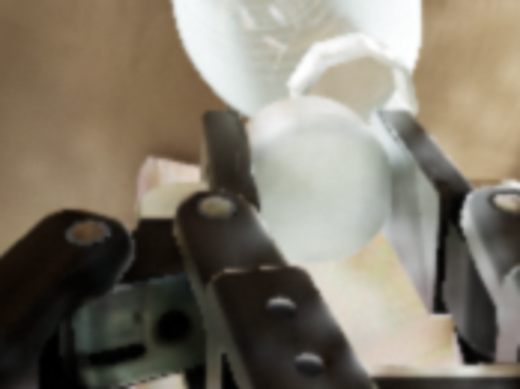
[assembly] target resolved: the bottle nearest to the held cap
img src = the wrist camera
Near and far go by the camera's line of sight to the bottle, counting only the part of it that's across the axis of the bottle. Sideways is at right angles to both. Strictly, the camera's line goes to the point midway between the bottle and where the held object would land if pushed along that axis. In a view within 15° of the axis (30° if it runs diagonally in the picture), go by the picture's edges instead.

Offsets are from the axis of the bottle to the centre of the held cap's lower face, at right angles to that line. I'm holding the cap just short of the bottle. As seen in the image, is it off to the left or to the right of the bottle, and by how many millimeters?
To the left, 15.0 mm

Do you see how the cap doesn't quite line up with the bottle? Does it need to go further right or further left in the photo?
It needs to go further right.

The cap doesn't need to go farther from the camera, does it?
No, it doesn't.

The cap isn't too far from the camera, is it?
Yes, it is.

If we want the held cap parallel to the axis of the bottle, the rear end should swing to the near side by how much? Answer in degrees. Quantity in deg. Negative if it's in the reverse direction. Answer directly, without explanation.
-9

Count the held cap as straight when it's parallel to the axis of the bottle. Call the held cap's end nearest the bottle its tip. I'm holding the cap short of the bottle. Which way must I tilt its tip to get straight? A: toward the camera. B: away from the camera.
A
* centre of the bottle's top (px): (358, 105)
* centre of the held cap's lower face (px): (303, 168)
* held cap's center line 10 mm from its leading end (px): (314, 188)
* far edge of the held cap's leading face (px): (336, 231)
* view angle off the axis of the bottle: 31°
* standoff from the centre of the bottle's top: 5.0 mm
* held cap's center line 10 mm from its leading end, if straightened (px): (315, 196)
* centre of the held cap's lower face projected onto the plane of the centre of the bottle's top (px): (298, 155)
